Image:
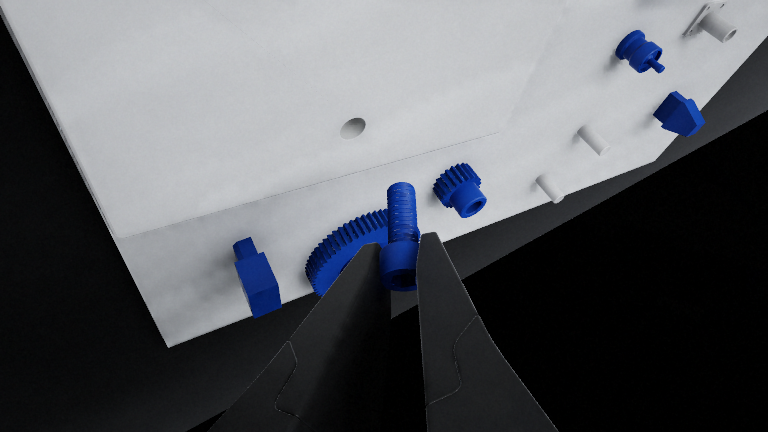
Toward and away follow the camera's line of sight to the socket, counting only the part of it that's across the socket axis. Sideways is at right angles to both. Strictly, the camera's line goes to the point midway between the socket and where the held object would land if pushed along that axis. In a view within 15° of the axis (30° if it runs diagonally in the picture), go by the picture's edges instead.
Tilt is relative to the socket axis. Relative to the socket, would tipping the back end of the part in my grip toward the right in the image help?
Yes
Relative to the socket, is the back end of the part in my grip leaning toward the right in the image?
No
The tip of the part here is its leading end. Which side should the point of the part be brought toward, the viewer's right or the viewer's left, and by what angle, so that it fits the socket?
The viewer's left, 25°
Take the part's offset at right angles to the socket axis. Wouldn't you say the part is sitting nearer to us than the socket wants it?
Yes
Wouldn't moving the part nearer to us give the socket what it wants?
No
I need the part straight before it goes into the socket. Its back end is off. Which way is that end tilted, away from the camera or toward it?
Toward the camera.
